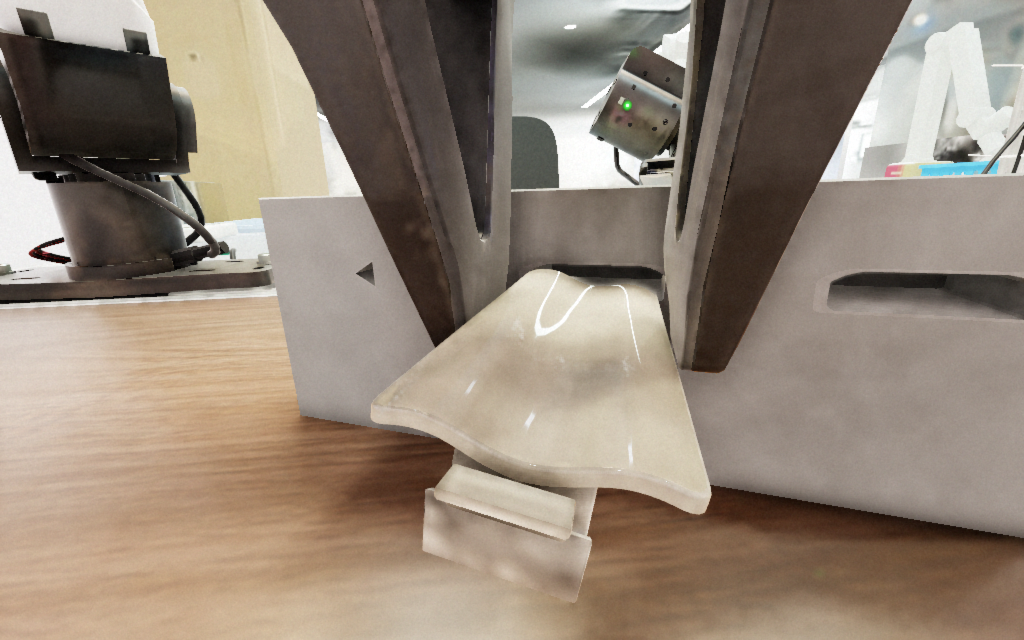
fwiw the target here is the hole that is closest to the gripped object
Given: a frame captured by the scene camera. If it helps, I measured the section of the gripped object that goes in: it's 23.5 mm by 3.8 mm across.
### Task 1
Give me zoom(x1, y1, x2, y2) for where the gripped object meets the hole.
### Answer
zoom(380, 150, 820, 590)
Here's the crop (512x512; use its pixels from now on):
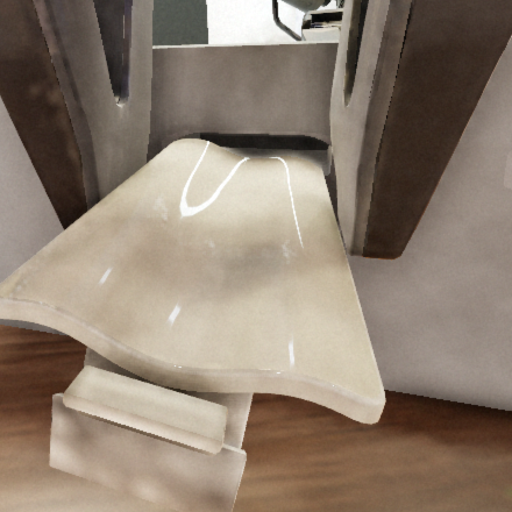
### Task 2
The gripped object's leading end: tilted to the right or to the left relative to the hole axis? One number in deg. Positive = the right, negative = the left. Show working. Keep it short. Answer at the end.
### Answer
Leading end at (246, 157)
50 mm back along its center line: (186, 310)
If it were straight, that would be at (143, 305)
The difference has a component of 43.9 px to the right
At about 14.08 px/mm, that's 43.9 / 14.08 = 3.1 mm
Its tail end leans asin(3.1 / 50) = 4° that way, so its leading end points to the left
=> -4
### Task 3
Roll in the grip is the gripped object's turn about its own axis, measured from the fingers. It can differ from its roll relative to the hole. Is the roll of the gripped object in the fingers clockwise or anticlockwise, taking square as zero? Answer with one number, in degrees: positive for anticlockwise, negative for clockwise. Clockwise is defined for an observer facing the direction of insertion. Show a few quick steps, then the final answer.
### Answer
Across its leading end, its midline runs from (197, 147) to (297, 166)
Square in the fingers, that would run from (196, 156) to (298, 158)
So it's rolled about 10° clockwise
=> -10
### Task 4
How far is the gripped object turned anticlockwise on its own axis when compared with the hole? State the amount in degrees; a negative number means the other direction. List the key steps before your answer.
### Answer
Across its leading end, its midline runs from (197, 147) to (297, 166)
Matched to the hole, that would run from (196, 155) to (298, 158)
So it's rolled about 10° clockwise
=> -10
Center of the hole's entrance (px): (247, 153)
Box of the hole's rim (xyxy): [171, 132, 332, 176]
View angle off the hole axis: 14°
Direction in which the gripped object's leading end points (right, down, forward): [0.25, -0.29, 0.92]
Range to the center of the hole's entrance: 8.4 cm
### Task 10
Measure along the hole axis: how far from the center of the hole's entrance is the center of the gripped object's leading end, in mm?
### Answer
Unclear when looking along the axis: probably 1 to 12 mm. A look from the side would settle it.
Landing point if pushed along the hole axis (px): (248, 153)
